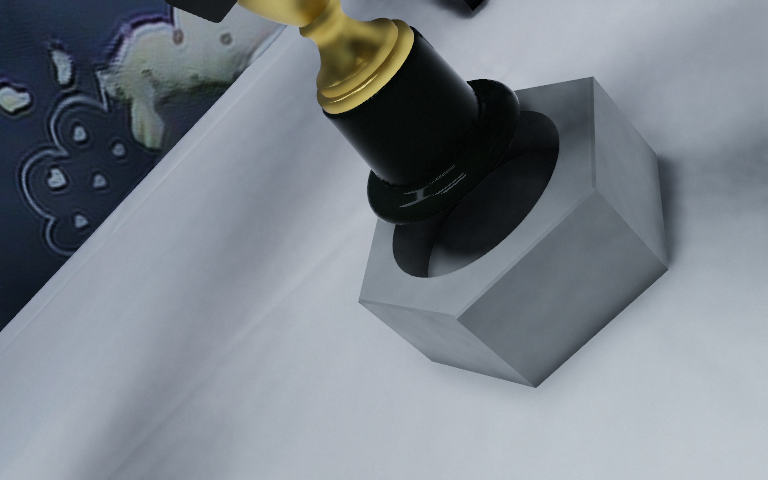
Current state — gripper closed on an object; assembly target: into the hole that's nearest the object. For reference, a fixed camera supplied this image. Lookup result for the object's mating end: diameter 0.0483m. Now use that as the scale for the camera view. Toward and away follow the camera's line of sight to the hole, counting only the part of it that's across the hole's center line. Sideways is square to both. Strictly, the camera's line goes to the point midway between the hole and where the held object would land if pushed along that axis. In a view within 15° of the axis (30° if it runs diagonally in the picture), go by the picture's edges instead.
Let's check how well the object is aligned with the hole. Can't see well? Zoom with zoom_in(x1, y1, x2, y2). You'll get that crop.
zoom_in(210, 0, 610, 400)
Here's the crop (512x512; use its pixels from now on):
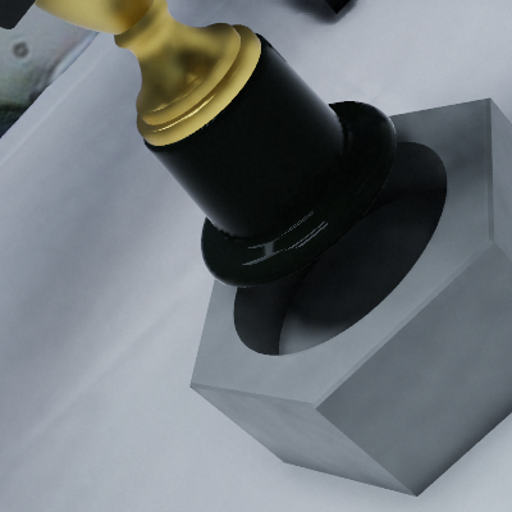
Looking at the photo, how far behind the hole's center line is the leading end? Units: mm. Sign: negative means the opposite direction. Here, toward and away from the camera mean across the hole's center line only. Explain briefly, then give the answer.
Leading end at (296, 194), hole at (333, 244)
Gap along the axis ≈ 6.9 mm
Pushed straight in, it lands at (317, 215)
Its miss has a component of 31.8 px away from the viewer
Scale that way ≈ 2.35 px/mm
Offset = 31.8 / 2.35 = 13.5 mm
Final answer: +13.5
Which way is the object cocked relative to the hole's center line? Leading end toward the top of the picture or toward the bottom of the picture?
down
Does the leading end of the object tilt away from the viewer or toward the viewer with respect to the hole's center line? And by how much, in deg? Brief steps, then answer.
If it were straight, the object would be seen about 64° from end-on
It's seen about 61° from end-on
Its tail end leans 64 - 61 = 3° toward the viewer, so its leading end points away from the viewer
Final answer: away, 3 deg
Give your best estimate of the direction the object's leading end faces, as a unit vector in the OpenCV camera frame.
[0.62, 0.59, 0.52]
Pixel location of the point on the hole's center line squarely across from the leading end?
(311, 223)
